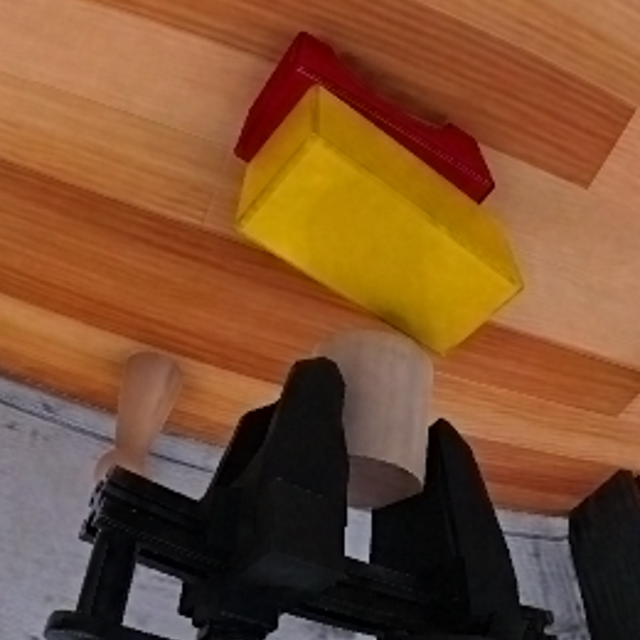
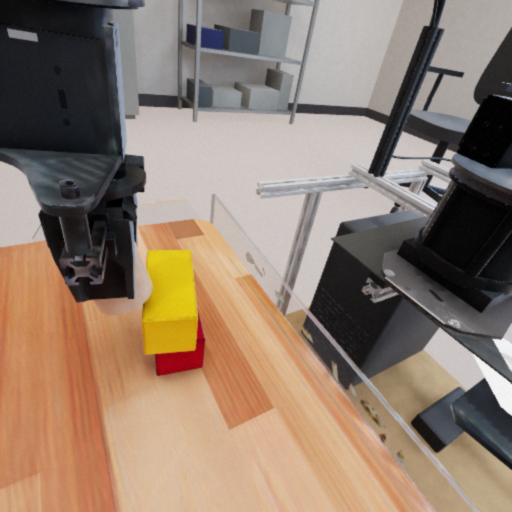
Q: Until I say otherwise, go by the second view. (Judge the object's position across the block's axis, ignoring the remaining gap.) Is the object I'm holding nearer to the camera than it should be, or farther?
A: It's nearer than it should be.
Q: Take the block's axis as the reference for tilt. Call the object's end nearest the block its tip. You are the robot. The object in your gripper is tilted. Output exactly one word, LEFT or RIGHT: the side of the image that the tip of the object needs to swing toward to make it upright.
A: LEFT
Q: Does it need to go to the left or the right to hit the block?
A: right
